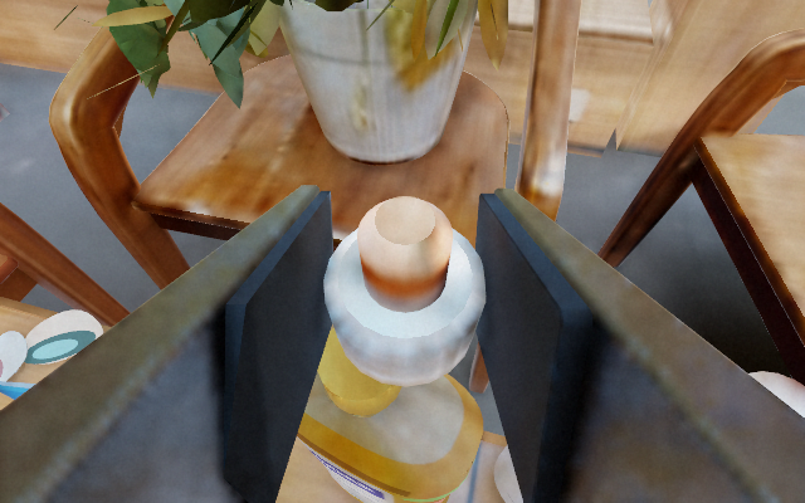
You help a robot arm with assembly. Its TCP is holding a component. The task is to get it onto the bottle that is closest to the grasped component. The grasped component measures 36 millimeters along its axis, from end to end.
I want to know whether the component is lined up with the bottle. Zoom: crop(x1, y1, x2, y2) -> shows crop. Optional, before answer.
crop(190, 183, 510, 503)
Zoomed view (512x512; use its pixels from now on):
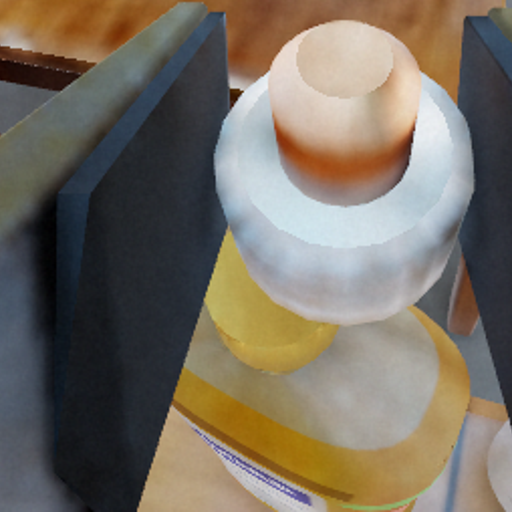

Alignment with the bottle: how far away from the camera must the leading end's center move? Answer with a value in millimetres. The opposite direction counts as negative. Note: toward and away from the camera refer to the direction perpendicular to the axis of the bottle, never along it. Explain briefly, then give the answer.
Leading end at (345, 213), bottle at (272, 277)
Gap along the axis ≈ 31.7 mm
Pushed straight on, it lands at (346, 295)
Its miss has a component of 29.0 px toward the camera
Scale that way ≈ 5.38 px/mm
Offset = 29.0 / 5.38 = 5.4 mm
Final answer: 5.4

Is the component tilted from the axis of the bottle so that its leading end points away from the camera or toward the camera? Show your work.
If it were straight, the component would be seen about 27° from end-on
It's seen about 24° from end-on
Its back end leans 27 - 24 = 3° toward the camera, so its leading end points away from the camera
Final answer: Away
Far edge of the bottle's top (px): (266, 214)
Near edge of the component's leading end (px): (364, 324)
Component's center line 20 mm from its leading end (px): (344, 141)
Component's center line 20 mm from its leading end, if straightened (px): (343, 134)
